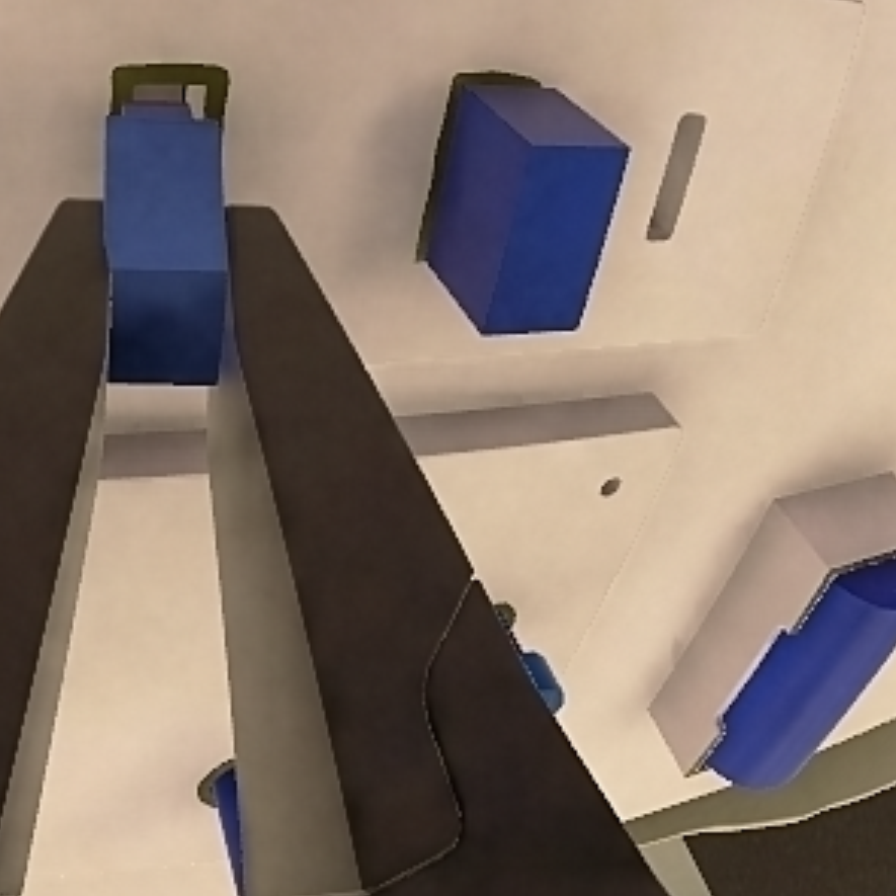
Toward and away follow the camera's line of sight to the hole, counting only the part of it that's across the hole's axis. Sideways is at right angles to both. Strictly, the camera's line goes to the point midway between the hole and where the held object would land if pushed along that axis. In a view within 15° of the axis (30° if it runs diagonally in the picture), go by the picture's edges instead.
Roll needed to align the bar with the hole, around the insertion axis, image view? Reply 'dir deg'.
cw 3

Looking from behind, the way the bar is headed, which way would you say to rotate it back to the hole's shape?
Clockwise.

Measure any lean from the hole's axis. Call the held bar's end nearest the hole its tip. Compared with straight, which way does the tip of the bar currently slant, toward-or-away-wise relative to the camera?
Away from the camera

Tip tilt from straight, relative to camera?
7° away from the camera.

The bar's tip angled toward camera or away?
away

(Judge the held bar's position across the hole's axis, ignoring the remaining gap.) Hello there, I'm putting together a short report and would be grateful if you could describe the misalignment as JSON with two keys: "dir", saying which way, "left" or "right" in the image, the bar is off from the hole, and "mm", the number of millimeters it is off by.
{"dir": "left", "mm": 1.4}

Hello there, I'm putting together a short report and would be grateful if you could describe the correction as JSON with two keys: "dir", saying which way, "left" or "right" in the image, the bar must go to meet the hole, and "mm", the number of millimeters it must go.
{"dir": "right", "mm": 1.4}

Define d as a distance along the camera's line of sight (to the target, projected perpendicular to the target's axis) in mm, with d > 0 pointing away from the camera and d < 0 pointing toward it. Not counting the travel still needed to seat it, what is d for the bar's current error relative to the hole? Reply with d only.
-1.1

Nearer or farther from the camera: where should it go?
farther

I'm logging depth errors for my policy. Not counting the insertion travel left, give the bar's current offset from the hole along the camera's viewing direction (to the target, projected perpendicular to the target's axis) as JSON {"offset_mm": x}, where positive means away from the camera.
{"offset_mm": -1.1}

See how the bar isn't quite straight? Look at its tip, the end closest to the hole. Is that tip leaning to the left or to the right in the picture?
Right

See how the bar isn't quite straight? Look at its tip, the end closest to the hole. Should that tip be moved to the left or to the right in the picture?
Left
